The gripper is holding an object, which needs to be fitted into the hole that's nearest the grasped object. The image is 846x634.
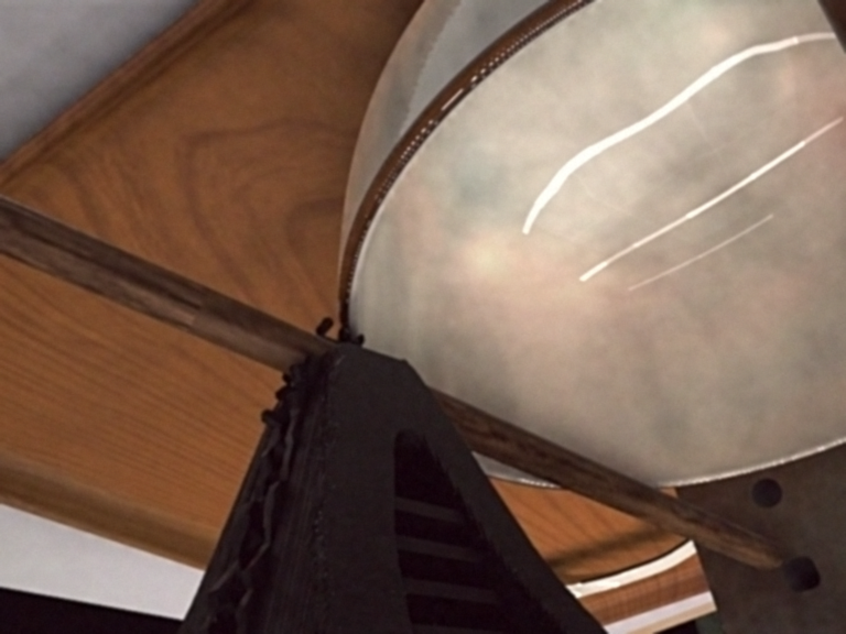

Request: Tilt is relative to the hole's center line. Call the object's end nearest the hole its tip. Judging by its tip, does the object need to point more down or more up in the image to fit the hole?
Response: down
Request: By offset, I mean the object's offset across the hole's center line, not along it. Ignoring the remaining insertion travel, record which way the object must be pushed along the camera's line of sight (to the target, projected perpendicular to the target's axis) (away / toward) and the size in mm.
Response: Toward, 4.9 mm
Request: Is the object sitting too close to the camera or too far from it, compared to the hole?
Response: Too far
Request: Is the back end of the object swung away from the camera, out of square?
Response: Yes
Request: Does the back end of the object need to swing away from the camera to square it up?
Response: No
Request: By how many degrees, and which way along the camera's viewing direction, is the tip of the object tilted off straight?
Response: 2° toward the camera
